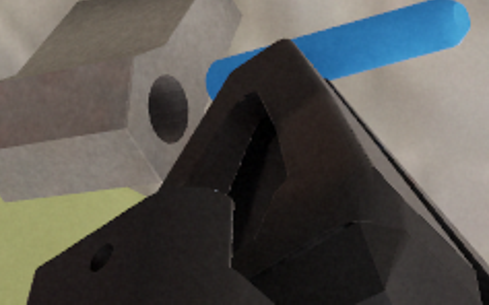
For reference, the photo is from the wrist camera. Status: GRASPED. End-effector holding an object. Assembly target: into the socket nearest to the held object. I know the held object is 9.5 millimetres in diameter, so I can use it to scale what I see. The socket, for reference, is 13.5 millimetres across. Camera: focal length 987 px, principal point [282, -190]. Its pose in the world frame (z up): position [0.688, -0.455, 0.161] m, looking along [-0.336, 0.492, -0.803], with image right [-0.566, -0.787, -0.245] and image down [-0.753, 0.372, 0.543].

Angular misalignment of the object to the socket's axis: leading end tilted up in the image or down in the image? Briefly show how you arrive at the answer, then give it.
Leading end at [220, 84]
50 mm back along its center line: [430, 26]
If it were straight, that would be at [455, 43]
The difference has a component of 20.2 px up in the image
At about 5.96 px/mm, that's 20.2 / 5.96 = 3.4 mm
Its rear end leans asin(3.4 / 50) = 4° that way, so its leading end points down in the image
Answer: down
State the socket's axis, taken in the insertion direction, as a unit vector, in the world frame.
[0.13, 0.99, 0.00]
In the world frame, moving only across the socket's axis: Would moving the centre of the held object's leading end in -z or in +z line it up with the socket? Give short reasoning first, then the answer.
Move down in the image ≈ 2.9 mm, along [-0.72, 0.10, 0.69]
Move away from the camera ≈ 0.1 mm, along [-0.68, 0.09, -0.73]
z: 2.9 × 0.69 + 0.1 × -0.73 = 1.9 mm
Answer: +z
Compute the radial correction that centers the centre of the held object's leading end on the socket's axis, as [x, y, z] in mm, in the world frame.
[-2.2, 0.3, 1.9]
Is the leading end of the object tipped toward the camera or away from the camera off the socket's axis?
away
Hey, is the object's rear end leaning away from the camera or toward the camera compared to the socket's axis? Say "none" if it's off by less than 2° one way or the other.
toward
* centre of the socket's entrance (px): [168, 108]
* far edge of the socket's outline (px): [188, 105]
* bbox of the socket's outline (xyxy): [148, 75, 188, 143]
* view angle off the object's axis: 47°
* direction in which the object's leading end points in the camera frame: [-0.75, 0.35, 0.56]
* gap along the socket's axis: 13.2 mm
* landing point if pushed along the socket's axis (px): [166, 94]
